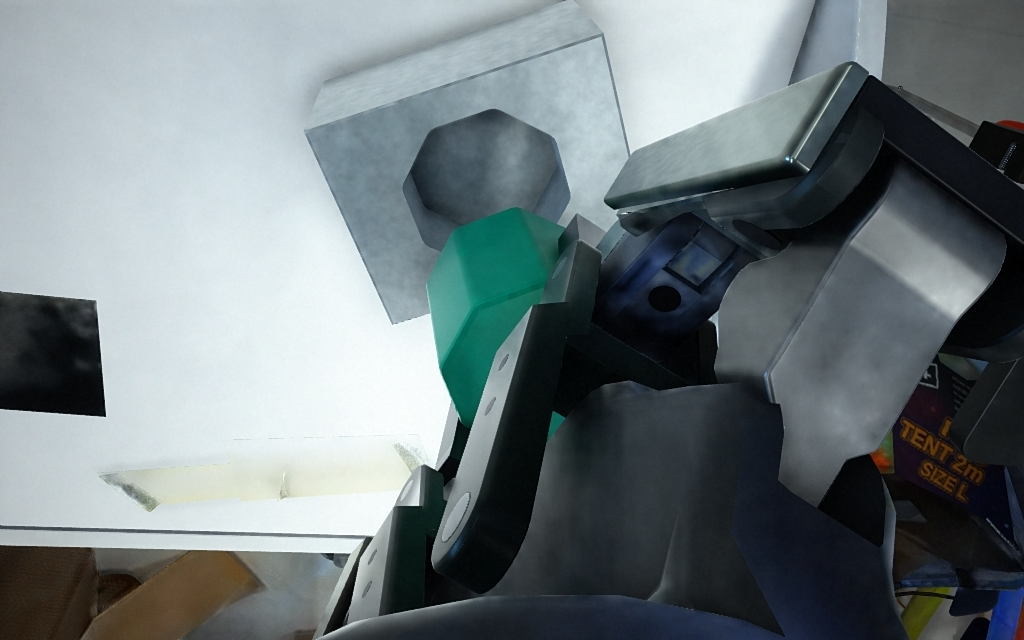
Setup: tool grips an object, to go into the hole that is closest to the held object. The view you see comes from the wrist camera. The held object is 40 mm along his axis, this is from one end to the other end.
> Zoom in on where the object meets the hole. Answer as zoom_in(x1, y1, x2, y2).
zoom_in(230, 0, 740, 510)
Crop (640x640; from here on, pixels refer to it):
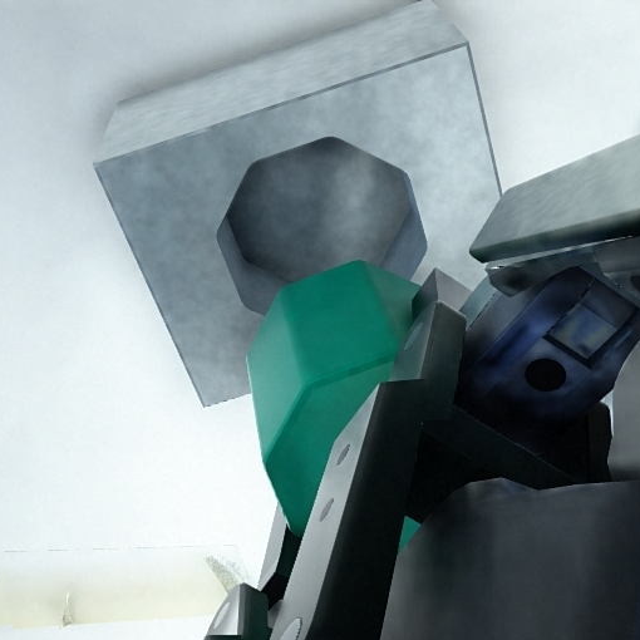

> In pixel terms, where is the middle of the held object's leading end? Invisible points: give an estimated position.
(350, 356)

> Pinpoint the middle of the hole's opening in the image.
(324, 242)

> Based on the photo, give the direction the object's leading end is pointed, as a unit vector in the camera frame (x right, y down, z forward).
[-0.17, -0.48, 0.86]

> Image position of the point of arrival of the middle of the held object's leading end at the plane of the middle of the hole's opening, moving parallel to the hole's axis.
(343, 318)

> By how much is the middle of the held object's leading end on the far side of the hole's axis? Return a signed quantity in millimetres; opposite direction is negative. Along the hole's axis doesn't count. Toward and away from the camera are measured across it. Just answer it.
18

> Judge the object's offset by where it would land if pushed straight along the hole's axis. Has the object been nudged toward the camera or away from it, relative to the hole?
Away from it

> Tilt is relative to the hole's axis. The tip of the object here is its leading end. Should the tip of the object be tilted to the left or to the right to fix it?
The tip should be tilted to the right.

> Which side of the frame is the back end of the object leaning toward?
Right

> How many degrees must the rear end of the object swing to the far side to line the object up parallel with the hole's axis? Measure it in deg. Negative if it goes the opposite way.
2

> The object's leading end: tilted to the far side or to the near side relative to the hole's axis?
Far side
